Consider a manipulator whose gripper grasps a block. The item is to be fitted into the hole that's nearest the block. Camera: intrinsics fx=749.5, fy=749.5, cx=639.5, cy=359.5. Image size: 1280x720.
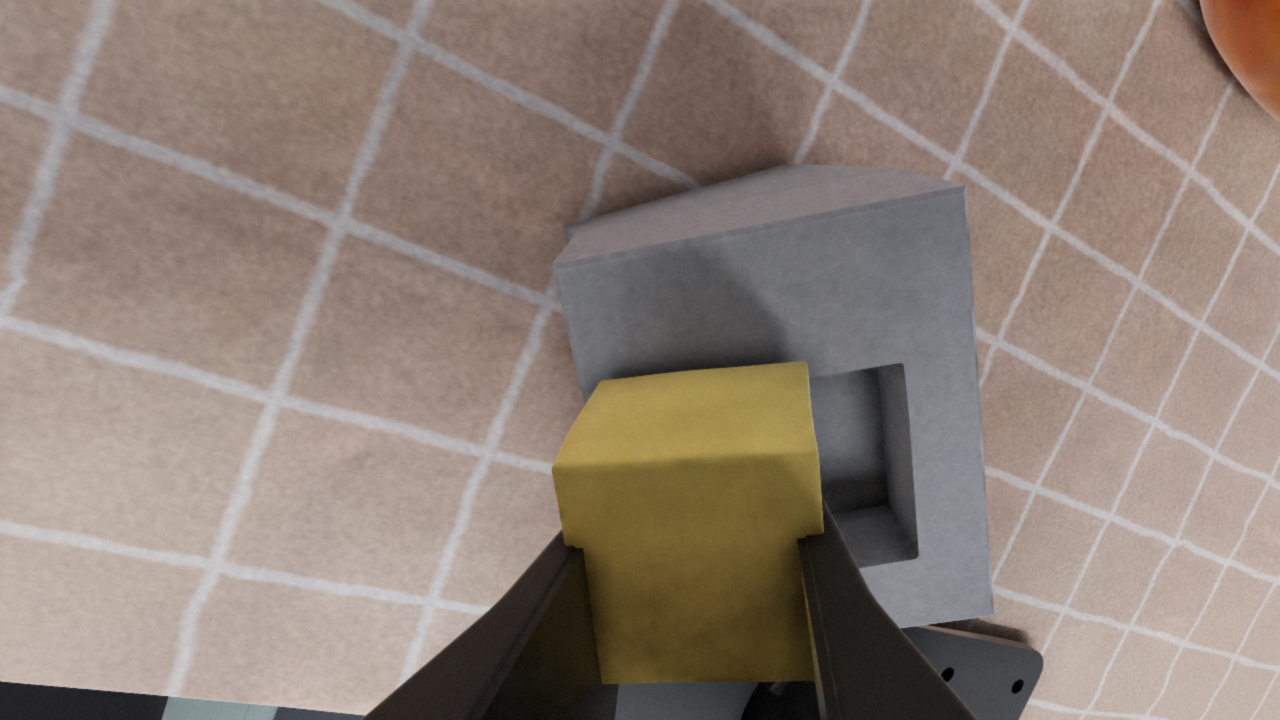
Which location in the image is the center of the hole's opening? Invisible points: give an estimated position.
[803, 483]
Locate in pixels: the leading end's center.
[710, 465]
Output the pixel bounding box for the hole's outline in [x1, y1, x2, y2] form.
[675, 362, 923, 591]
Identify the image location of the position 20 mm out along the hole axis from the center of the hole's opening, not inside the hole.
[824, 543]
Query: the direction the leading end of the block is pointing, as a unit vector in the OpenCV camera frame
[0.13, -0.30, 0.95]
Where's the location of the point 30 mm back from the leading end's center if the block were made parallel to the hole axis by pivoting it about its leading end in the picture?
[721, 564]
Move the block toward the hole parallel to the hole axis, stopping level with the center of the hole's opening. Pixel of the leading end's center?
[709, 454]
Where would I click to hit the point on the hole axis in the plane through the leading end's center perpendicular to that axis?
[807, 495]
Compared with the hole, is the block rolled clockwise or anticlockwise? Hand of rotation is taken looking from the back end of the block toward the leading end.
Clockwise
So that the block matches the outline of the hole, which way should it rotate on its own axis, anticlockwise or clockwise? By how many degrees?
Anticlockwise, 4 degrees
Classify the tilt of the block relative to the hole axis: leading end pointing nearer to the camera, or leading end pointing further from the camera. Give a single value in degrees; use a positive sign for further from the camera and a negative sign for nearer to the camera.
2
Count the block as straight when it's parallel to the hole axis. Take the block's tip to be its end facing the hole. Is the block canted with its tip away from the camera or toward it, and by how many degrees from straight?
Tip away from the camera, 2°
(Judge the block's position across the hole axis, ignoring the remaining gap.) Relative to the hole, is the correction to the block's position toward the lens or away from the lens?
Away from the lens
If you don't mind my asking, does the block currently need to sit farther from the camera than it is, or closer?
farther
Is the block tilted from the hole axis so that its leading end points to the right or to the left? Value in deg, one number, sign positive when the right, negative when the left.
5
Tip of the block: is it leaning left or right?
Right.
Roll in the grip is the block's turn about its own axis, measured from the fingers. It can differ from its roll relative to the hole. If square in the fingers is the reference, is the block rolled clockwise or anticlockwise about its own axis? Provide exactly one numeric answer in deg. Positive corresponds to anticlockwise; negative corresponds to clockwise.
-1
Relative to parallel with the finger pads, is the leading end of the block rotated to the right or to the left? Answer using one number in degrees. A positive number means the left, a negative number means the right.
2
